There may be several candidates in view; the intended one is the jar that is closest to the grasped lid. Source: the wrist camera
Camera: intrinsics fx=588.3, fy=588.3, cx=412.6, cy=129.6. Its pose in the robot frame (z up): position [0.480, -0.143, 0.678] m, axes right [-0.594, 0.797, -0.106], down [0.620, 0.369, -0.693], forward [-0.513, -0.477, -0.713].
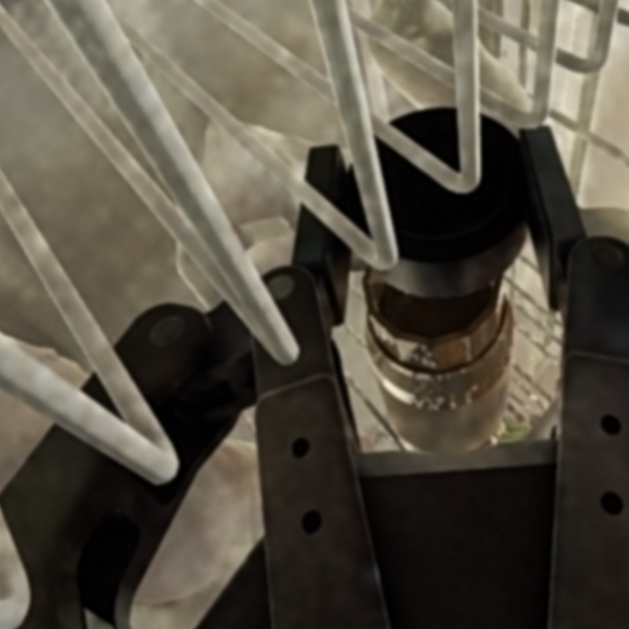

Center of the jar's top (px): [431, 277]
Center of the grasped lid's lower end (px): [441, 217]
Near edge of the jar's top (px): [440, 345]
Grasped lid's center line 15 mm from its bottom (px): [437, 184]
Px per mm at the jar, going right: 3.6
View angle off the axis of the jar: 30 deg
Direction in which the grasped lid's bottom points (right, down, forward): [0.11, 0.64, 0.76]
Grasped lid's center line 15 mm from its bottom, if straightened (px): [437, 180]
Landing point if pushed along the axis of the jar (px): [446, 257]
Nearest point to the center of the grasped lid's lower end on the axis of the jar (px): [424, 237]
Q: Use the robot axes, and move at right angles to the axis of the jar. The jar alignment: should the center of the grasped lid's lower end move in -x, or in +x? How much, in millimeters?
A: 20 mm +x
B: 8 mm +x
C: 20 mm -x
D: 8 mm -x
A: B
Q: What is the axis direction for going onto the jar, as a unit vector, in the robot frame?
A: [0.00, 0.00, -1.00]
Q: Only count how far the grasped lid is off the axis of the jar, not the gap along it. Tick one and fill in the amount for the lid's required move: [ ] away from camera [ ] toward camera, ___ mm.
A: Toward camera, 6 mm
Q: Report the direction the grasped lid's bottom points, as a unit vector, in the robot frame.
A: [-0.06, -0.04, -1.00]
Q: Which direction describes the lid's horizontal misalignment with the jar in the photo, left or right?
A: Right
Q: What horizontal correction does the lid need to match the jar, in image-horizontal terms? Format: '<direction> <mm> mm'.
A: left 5 mm
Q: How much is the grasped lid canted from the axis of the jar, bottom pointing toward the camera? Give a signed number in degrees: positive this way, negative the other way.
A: -4
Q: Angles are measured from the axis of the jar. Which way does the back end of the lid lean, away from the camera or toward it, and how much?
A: Toward the camera, 4 degrees.
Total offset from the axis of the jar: 8 mm
